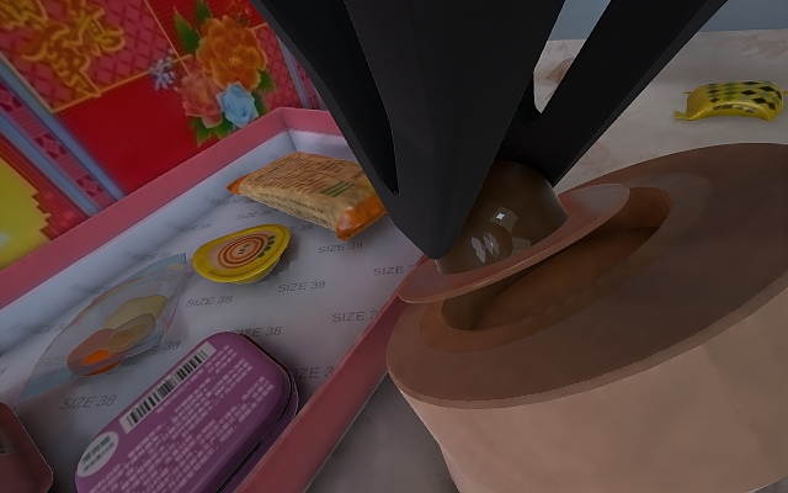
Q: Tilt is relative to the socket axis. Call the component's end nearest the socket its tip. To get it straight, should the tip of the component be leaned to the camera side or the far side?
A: Lean it 3° to the far side.

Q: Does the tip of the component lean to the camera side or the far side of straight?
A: It leans to the camera side, by 3°.

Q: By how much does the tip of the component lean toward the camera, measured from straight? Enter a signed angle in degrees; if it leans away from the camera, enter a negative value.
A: 3°

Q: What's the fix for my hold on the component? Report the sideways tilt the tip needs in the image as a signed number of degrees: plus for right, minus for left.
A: 6°

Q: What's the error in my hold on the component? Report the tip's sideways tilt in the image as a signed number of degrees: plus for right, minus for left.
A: -6°

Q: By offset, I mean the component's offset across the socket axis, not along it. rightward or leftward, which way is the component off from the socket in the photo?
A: leftward

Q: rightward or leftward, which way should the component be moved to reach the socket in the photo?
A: rightward

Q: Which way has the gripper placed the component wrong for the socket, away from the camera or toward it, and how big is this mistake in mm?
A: Toward the camera, 3.8 mm.

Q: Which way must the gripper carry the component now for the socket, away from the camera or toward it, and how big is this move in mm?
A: Away from the camera, 3.8 mm.

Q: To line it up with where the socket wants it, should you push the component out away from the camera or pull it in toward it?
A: Push out
